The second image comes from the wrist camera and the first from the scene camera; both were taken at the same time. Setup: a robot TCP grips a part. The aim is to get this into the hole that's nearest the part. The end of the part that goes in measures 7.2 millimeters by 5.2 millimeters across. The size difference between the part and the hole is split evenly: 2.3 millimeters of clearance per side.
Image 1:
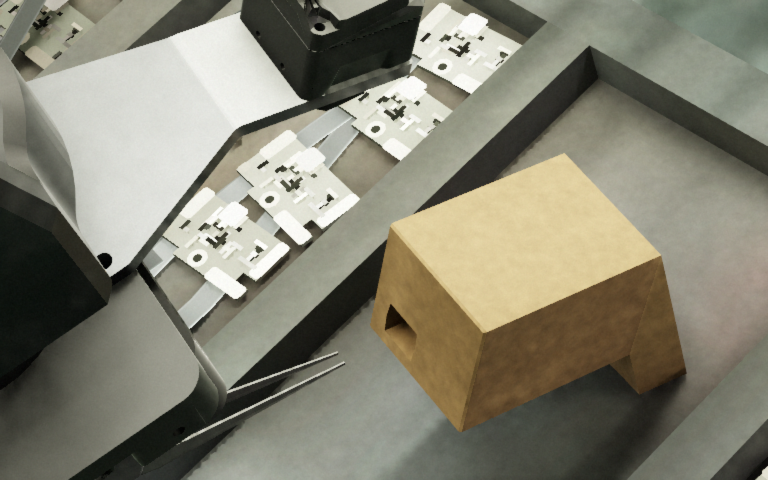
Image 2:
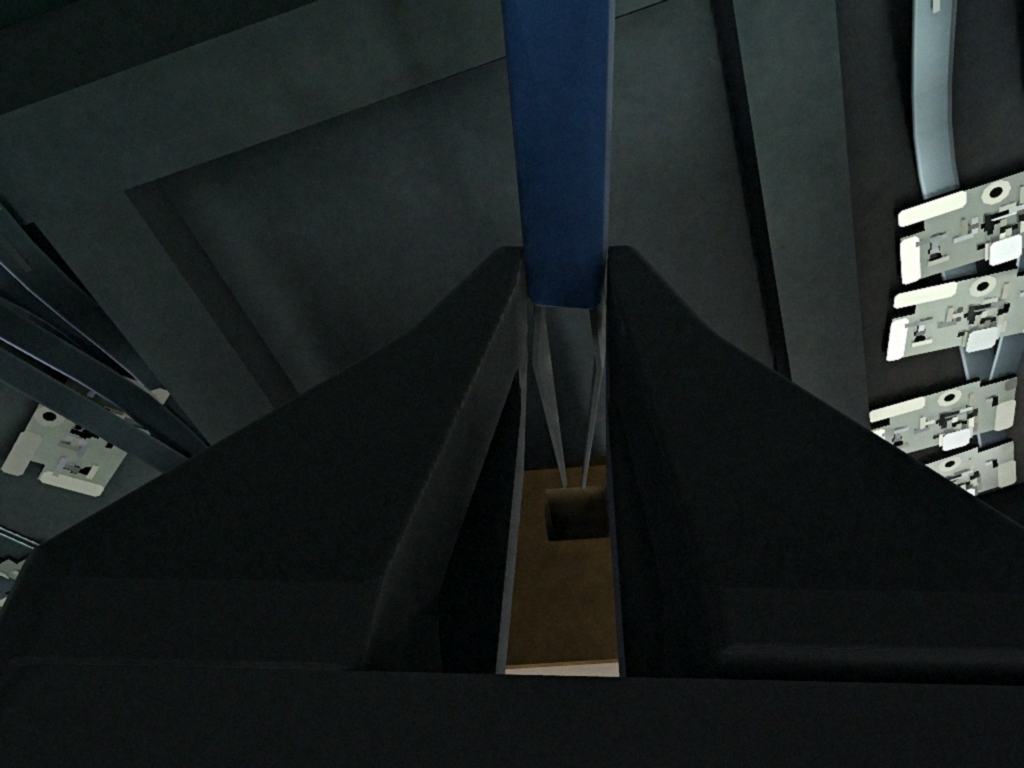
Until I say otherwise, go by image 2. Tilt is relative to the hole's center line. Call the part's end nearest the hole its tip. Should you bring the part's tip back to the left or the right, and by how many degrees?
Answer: The right, 2°

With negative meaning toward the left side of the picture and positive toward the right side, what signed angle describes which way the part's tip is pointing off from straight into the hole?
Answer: -2°

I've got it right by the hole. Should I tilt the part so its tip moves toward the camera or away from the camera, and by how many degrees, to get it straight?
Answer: Tip away from the camera, 4°

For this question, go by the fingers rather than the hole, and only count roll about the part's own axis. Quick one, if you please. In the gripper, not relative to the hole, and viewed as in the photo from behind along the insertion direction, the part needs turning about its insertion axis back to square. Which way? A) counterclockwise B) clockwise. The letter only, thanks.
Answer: A

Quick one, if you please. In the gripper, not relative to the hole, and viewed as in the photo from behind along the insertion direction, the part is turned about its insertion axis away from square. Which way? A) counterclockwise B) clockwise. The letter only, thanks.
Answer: B

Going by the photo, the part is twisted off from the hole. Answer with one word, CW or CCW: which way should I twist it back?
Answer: CCW

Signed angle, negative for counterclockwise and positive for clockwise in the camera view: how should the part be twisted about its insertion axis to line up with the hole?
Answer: -9°

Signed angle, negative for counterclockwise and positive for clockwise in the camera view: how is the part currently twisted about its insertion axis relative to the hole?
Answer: 9°
